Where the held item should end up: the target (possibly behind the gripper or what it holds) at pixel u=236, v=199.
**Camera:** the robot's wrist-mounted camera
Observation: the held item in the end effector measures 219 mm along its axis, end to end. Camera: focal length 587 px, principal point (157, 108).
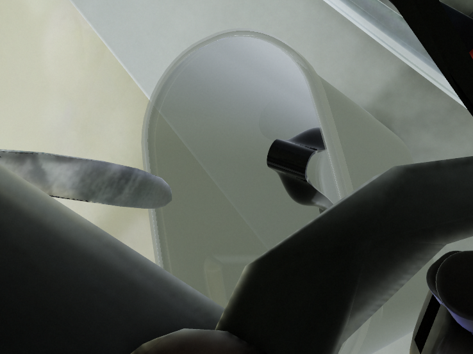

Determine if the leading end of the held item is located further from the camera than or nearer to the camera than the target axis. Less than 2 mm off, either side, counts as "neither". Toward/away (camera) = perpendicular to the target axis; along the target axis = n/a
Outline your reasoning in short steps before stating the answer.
Leading end at (170, 199), target at (236, 199)
Gap along the axis ≈ 12.3 mm
Pushed straight in, it lands at (185, 201)
Its miss has a component of 49.9 px further from the camera
Scale that way ≈ 1.8 px/mm
Offset = 49.9 / 1.8 = 27.7 mm
Final answer: further
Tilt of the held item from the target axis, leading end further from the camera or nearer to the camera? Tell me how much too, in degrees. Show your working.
Leading end at (170, 199)
50 mm back along its center line: (91, 187)
If it were straight, that would be at (98, 188)
The difference has a component of 7.2 px further from the camera
At about 1.79 px/mm, that's 7.2 / 1.79 = 4.0 mm
Its back end leans asin(4.0 / 50) = 5° that way, so its leading end points nearer to the camera
Final answer: 5 degrees nearer
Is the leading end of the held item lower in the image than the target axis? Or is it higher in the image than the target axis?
lower
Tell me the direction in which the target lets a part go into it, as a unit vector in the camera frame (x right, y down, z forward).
[0.60, 0.21, 0.77]
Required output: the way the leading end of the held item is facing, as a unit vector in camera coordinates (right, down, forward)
[0.66, 0.21, 0.72]
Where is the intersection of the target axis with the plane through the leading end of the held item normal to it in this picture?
(222, 197)
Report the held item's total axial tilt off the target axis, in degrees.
5
